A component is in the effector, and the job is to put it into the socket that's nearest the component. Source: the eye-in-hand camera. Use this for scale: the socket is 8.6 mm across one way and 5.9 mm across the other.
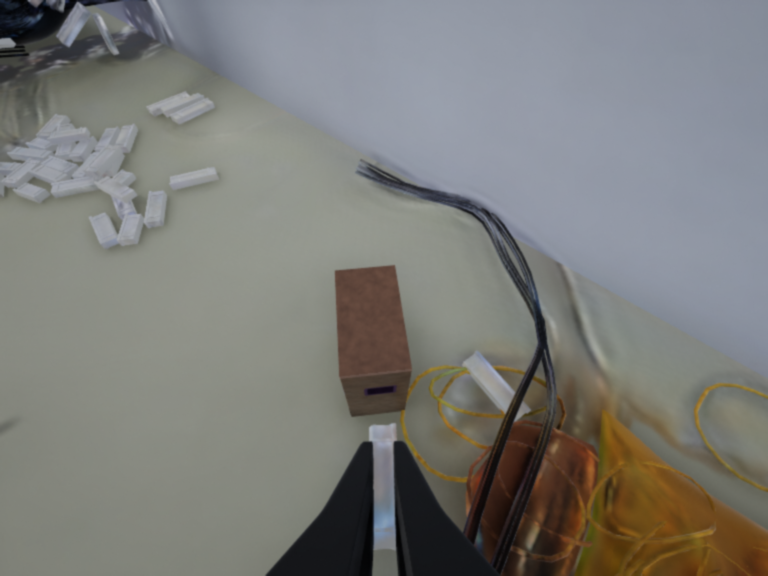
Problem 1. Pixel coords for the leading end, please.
[382, 424]
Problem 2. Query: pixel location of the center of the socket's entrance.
[380, 390]
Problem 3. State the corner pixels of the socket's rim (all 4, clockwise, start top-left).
[366, 389], [393, 386], [393, 391], [367, 394]
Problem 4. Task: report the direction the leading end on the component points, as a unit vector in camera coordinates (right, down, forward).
[-0.02, -0.87, 0.50]
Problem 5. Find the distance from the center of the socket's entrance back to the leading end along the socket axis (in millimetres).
10.5 mm
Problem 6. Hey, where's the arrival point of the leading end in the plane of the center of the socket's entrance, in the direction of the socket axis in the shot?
[379, 390]
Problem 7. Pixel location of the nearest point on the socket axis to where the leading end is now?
[384, 423]
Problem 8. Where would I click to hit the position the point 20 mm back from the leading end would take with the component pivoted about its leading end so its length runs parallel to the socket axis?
[390, 498]
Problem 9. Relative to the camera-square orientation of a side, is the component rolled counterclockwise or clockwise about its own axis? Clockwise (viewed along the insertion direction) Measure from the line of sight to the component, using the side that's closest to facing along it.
Clockwise
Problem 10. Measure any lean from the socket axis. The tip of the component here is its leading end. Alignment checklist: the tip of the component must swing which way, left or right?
left
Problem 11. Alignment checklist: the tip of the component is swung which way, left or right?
right
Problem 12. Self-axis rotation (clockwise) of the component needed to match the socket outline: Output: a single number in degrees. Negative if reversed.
-16
